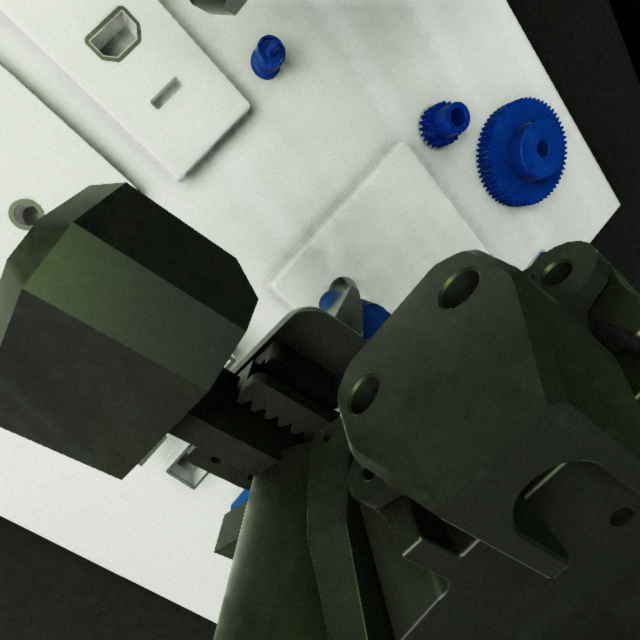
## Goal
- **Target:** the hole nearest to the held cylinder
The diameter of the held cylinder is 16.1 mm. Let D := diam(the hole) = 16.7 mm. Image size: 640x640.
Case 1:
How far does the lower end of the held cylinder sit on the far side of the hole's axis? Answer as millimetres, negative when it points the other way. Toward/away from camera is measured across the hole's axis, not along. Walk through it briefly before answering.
Leading end at (333, 304), hole at (343, 292)
Gap along the axis ≈ 4.5 mm
Pushed straight in, it lands at (330, 303)
Its miss has a component of 9.5 px closer to the camera
Scale that way ≈ 1.73 px/mm
Offset = 9.5 / 1.73 = 5.5 mm
So: -5.5

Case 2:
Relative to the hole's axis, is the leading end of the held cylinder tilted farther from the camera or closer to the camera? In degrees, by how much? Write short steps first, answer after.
Leading end at (333, 304)
30 mm back along its center line: (354, 315)
If it were straight, that would be at (357, 313)
The difference has a component of 1.6 px closer to the camera
At about 2.0 px/mm, that's 1.6 / 2.0 = 0.8 mm
Its back end leans asin(0.8 / 30) = 2° that way, so its leading end points farther from the camera
So: 2 degrees farther

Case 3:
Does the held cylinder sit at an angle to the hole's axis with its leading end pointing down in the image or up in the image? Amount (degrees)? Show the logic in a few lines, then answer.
Leading end at (333, 304)
30 mm back along its center line: (354, 315)
If it were straight, that would be at (357, 313)
The difference has a component of 2.6 px down in the image
At about 2.21 px/mm, that's 2.6 / 2.21 = 1.2 mm
Its back end leans asin(1.2 / 30) = 2° that way, so its leading end points up in the image
So: 2 degrees up
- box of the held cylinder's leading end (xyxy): [318, 289, 347, 319]
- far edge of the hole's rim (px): (357, 296)
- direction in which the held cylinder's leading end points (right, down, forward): [-0.30, -0.19, 0.94]
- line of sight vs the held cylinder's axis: 21 degrees
